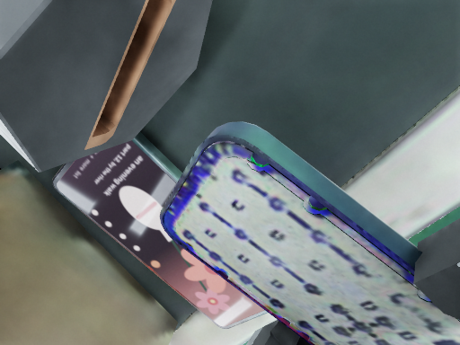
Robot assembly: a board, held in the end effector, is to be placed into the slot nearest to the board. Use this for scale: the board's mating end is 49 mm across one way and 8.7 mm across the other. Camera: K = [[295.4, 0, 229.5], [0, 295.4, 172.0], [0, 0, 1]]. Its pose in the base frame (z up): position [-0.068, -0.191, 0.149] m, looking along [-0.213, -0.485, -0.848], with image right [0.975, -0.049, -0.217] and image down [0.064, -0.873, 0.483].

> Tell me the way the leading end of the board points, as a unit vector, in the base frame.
[-0.81, 0.57, -0.10]

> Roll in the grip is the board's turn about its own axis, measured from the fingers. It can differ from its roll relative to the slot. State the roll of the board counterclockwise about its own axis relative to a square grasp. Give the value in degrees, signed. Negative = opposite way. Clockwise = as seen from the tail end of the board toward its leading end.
9

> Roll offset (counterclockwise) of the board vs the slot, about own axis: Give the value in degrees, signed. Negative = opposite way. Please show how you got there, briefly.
Across its leading end, its midline runs from [175, 184] to [191, 166]
Matched to the slot, that would run from [176, 181] to [190, 168]
So it's rolled about 15° counterclockwise
Answer: 15

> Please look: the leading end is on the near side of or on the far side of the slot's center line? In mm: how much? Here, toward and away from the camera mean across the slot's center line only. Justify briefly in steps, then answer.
Leading end at [183, 175], slot at [129, 73]
Gap along the axis ≈ 34.5 mm
Pushed straight in, it lands at [89, 87]
Its miss has a component of 19.3 px to the near side
Scale that way ≈ 2.12 px/mm
Offset = 19.3 / 2.12 = 9.1 mm
Answer: 9.1 mm to the near side

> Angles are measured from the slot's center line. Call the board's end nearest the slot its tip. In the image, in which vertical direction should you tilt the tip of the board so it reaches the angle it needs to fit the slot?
Up

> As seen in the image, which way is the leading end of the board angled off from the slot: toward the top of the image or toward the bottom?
bottom

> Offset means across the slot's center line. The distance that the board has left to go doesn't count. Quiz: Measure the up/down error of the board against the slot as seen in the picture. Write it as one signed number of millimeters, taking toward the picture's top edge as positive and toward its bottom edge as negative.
-10.5 mm

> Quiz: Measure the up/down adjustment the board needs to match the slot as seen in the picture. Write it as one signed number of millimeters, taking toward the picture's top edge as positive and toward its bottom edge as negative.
+10.5 mm

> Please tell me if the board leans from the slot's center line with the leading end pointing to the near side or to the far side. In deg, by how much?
6° to the near side

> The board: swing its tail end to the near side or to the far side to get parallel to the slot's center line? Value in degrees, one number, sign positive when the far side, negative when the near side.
-6

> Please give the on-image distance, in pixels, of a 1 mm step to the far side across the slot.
1.9

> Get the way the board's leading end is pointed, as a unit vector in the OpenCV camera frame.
[-0.80, -0.60, -0.02]

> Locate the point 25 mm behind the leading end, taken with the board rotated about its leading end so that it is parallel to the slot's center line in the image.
[257, 243]
